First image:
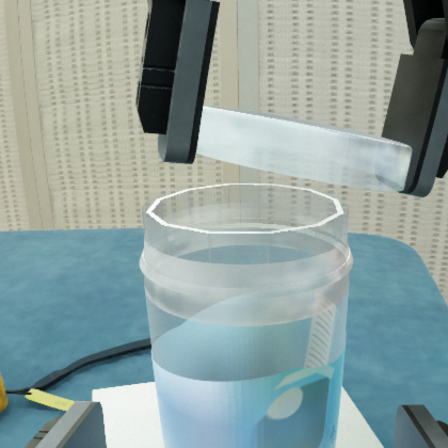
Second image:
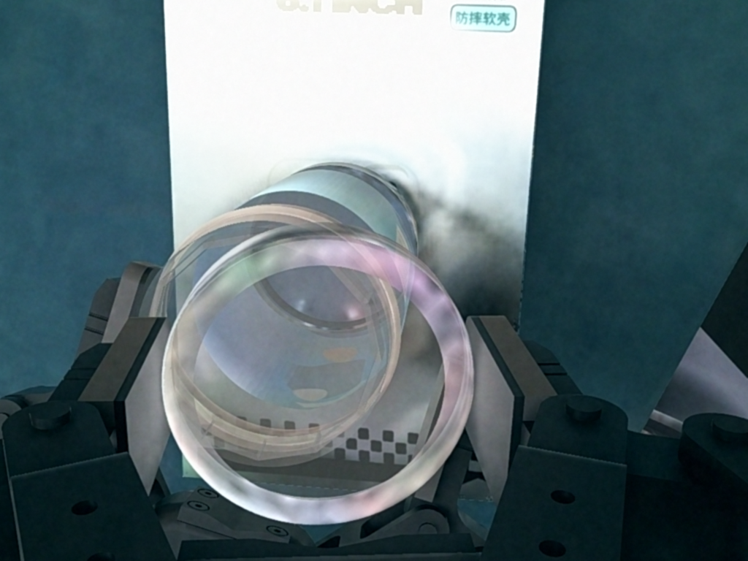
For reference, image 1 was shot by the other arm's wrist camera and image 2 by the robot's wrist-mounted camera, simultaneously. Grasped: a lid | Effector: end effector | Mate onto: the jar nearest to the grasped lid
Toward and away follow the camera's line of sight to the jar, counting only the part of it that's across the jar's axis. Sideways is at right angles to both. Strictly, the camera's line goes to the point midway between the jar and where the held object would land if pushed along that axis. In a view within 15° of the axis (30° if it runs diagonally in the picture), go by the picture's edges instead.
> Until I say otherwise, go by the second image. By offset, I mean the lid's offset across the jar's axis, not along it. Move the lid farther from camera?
Yes

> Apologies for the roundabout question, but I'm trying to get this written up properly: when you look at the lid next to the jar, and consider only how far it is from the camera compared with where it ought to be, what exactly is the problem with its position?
It's too close to the camera

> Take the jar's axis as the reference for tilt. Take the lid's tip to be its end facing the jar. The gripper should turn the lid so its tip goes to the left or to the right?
So the tip goes to the right.

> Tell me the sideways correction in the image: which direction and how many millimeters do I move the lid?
Left, 12.0 mm

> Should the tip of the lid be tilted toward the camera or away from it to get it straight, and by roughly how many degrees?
Toward the camera, 6°

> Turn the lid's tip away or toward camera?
toward
